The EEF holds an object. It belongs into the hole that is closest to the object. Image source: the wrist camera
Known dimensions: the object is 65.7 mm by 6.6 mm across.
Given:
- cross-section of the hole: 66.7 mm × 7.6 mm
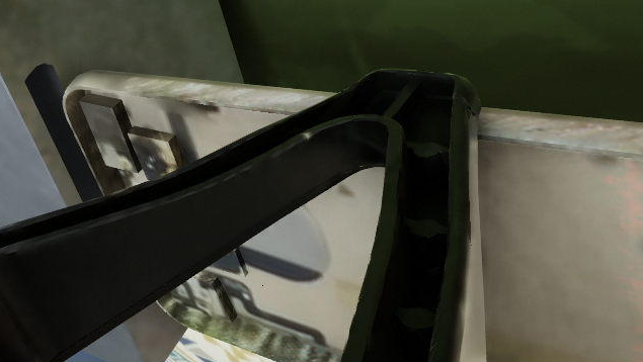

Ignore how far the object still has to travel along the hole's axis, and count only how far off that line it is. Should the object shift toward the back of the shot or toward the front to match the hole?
Toward the front

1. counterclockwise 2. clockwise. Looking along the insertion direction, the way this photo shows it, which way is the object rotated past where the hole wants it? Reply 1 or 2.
2

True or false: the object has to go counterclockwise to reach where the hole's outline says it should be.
True.

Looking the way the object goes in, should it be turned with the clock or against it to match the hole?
Against it

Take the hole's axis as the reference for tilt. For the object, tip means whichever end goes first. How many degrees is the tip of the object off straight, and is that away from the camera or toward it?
4°, away from the camera

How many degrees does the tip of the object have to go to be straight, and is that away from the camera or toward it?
4°, toward the camera
